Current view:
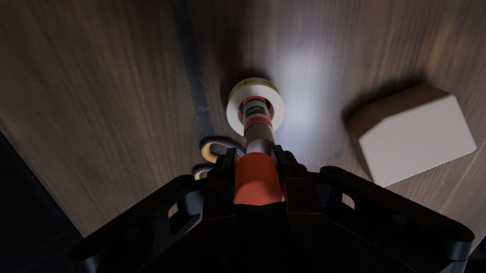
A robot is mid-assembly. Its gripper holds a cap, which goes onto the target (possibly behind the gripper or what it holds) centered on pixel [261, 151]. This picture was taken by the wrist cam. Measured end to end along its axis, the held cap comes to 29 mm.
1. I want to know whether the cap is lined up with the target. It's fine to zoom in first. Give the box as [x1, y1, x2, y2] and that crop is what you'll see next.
[200, 100, 320, 220]
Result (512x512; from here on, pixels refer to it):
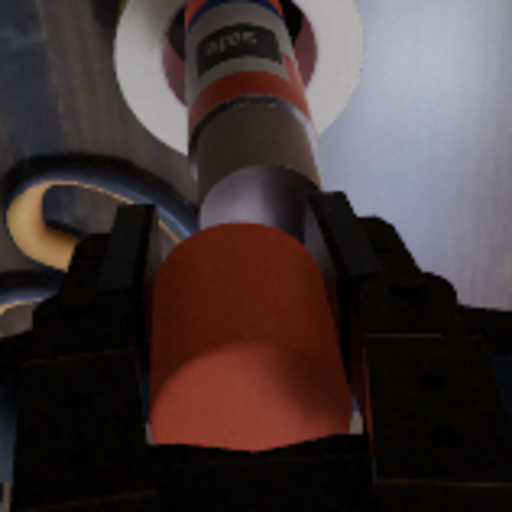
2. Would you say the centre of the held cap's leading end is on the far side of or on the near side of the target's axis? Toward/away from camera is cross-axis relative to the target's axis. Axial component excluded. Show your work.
Leading end at (238, 294), target at (263, 219)
Gap along the axis ≈ 24.6 mm
Pushed straight on, it lands at (230, 207)
Its miss has a component of 15.6 px to the near side
Scale that way ≈ 4.49 px/mm
Offset = 15.6 / 4.49 = 3.5 mm
So: near side
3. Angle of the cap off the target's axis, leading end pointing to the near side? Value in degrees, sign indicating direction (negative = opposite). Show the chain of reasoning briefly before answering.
If it were straight, the cap would be seen about 40° from end-on
It's seen about 35° from end-on
Its back end leans 40 - 35 = 5° to the near side, so its leading end points to the far side
So: -5
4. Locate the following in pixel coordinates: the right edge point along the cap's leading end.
(323, 284)
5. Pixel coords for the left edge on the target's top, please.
(198, 227)
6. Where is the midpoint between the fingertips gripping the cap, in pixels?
(234, 263)
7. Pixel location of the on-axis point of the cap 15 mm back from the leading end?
(244, 355)
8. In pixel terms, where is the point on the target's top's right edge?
(328, 211)
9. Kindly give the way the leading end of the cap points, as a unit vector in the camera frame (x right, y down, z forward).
[0.00, -0.44, 0.90]
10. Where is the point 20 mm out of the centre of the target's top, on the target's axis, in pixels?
(273, 288)
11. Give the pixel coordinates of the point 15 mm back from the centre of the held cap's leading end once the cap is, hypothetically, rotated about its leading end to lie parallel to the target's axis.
(244, 361)
